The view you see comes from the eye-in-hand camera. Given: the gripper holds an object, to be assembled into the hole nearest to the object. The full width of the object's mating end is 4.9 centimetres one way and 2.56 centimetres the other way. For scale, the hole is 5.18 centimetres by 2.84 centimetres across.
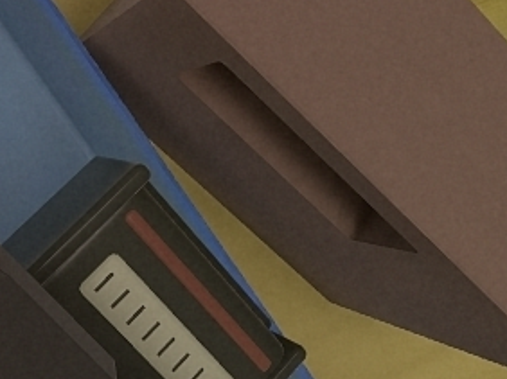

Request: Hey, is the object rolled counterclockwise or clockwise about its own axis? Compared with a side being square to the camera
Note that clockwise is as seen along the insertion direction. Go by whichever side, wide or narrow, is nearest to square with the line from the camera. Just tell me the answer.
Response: clockwise
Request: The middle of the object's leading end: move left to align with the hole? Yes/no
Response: no
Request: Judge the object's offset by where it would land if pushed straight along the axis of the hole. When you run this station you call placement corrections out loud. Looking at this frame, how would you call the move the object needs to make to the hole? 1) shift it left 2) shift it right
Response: 2
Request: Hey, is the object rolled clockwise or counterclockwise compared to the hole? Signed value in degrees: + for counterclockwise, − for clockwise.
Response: -7
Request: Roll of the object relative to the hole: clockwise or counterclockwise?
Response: clockwise
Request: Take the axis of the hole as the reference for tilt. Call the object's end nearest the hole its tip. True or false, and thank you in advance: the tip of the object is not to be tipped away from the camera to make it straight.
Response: True
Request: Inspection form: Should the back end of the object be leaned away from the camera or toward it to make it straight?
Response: The back end should be leaned 4° away from the camera.
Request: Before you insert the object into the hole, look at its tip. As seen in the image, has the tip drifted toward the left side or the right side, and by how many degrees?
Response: The right side, 5 degrees
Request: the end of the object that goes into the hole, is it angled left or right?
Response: right
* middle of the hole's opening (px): (293, 161)
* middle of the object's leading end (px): (206, 248)
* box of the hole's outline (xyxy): [174, 60, 420, 254]
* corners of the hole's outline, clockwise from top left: (174, 74), (220, 60), (420, 254), (349, 239)
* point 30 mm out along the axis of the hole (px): (194, 283)
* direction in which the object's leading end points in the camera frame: [0.67, -0.68, 0.29]
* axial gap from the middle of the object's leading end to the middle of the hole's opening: 23.4 mm
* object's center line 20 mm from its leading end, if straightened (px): (137, 333)
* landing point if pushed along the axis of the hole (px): (283, 154)
